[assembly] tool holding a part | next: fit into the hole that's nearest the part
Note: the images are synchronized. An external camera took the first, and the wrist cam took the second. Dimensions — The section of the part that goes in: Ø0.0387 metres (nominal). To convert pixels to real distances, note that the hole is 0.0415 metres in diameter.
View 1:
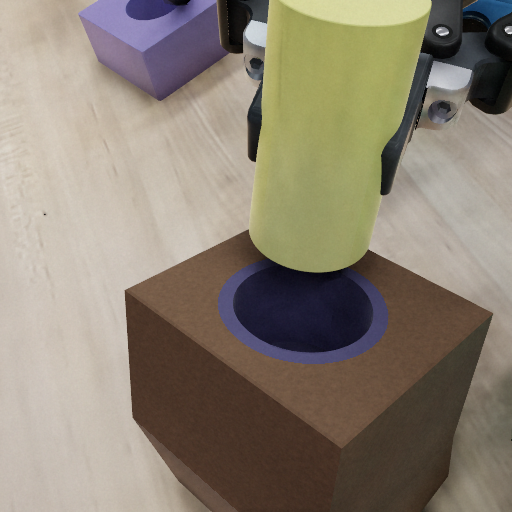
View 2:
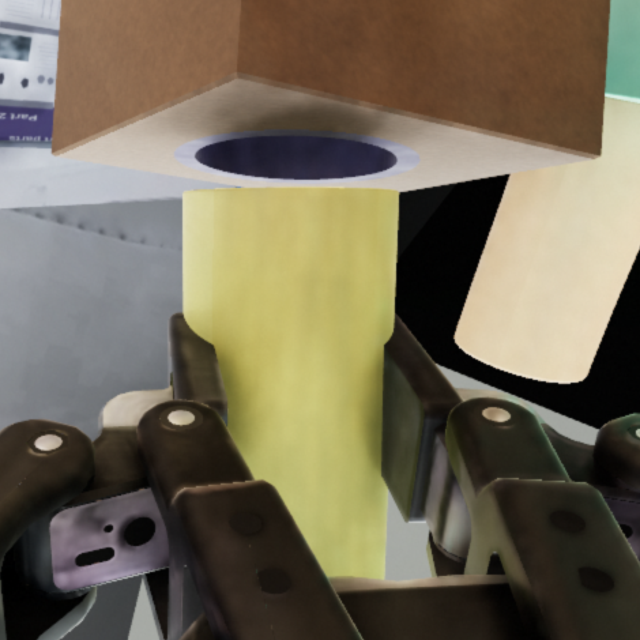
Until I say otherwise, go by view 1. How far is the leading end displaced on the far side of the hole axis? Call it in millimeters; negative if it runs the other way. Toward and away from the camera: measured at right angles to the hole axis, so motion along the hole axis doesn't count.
23.7

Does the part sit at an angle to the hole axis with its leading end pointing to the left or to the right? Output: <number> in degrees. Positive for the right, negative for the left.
-2

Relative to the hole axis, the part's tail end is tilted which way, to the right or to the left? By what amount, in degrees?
right, 2°

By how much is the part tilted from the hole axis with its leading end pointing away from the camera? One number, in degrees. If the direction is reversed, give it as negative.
8

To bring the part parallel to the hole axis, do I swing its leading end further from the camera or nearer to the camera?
nearer
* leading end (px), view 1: (309, 230)
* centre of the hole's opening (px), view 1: (303, 304)
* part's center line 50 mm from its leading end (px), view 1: (334, 85)
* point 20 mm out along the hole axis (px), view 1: (310, 246)
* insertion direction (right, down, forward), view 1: [-0.06, 0.83, 0.56]
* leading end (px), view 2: (287, 191)
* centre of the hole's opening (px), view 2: (294, 160)
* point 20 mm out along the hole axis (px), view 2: (288, 257)
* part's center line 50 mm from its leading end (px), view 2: (281, 463)
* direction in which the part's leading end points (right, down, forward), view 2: [0.00, -0.99, -0.12]
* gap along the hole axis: 10.7 mm
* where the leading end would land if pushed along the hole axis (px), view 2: (291, 131)
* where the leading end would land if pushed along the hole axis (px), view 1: (306, 259)
